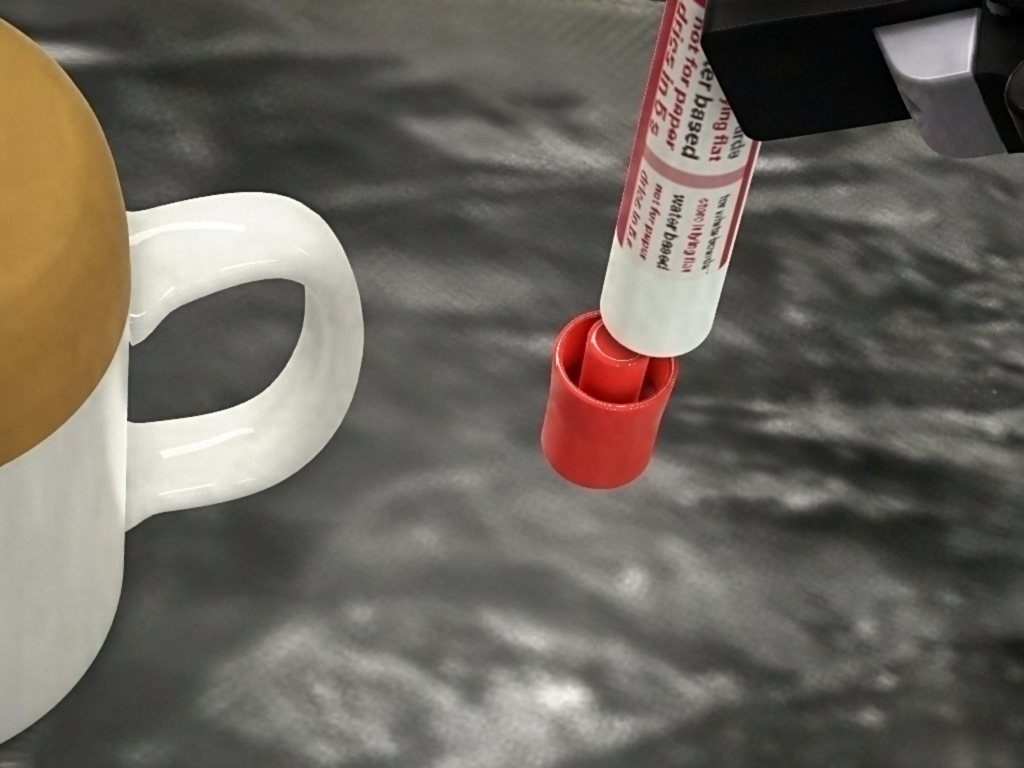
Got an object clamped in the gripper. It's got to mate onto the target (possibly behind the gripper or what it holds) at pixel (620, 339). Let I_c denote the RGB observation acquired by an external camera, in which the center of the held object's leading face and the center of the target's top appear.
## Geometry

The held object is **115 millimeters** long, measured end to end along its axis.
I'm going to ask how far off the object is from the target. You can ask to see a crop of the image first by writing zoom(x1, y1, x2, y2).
zoom(520, 120, 800, 400)
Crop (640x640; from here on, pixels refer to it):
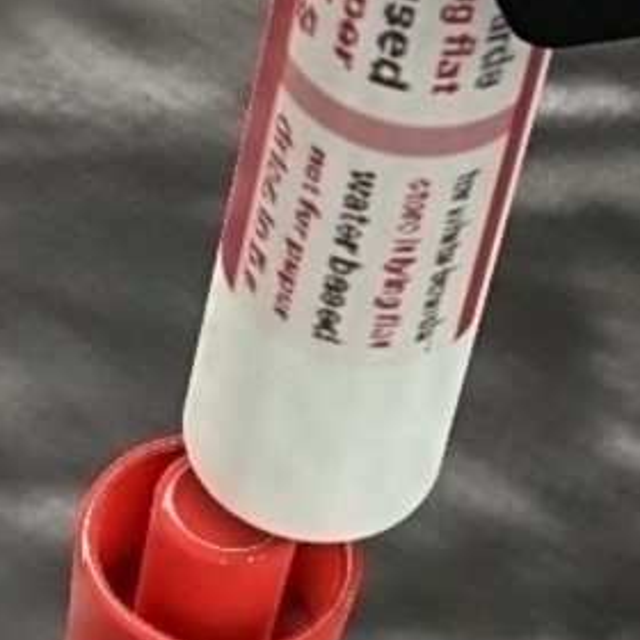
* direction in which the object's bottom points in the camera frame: [-0.12, 0.59, 0.80]
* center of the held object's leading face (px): [310, 443]
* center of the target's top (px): [229, 502]
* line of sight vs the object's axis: 38 degrees
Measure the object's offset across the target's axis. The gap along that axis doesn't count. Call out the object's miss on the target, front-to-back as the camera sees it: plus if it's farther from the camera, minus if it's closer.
+4.6 mm
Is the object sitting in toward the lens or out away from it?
out
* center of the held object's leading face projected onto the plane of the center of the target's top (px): [306, 462]
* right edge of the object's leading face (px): [438, 473]
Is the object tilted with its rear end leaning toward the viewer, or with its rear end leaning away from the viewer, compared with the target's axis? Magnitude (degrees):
0 degrees
